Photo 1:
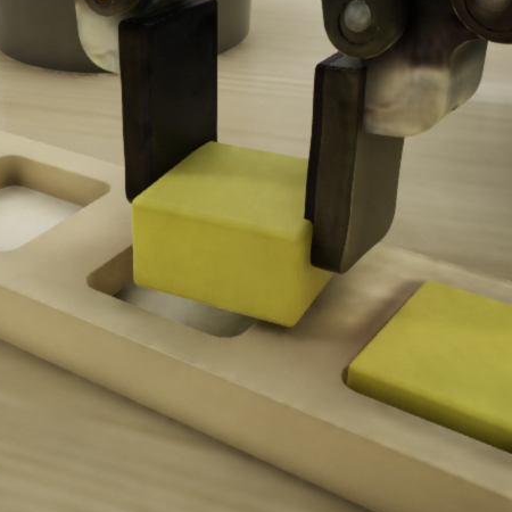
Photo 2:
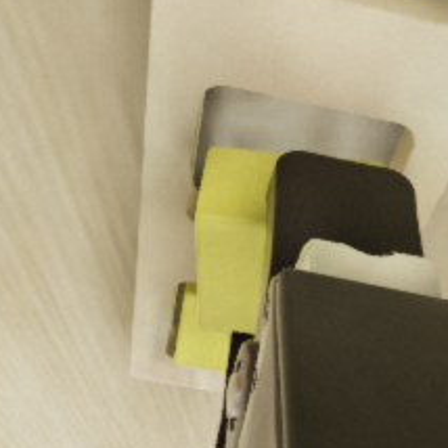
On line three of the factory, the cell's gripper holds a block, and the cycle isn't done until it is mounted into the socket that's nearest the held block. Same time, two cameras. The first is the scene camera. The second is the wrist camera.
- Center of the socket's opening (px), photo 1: x=206, y=266
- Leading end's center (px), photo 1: x=244, y=268
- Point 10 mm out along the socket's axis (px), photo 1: x=207, y=220
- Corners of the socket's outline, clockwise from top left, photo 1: x=76, y=282, x=186, y=206, x=333, y=251, x=232, y=343
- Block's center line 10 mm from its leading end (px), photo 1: x=246, y=220
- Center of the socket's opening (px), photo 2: x=292, y=180
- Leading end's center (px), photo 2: x=290, y=215
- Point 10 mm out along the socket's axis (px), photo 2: x=288, y=220
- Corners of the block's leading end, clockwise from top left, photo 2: x=208, y=143, x=387, y=159, x=358, y=274, x=209, y=261
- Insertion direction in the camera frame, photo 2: [0.07, -0.74, 0.67]
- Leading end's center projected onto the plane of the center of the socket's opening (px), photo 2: x=291, y=209
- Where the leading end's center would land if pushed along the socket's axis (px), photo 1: x=244, y=275

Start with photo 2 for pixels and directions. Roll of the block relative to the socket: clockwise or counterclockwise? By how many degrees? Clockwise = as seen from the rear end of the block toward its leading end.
7 degrees counterclockwise

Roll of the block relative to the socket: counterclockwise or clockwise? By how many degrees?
7 degrees counterclockwise

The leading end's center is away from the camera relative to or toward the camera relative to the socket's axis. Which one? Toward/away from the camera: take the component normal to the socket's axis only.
Away

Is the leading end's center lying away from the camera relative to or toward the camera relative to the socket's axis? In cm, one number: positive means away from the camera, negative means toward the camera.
0.75
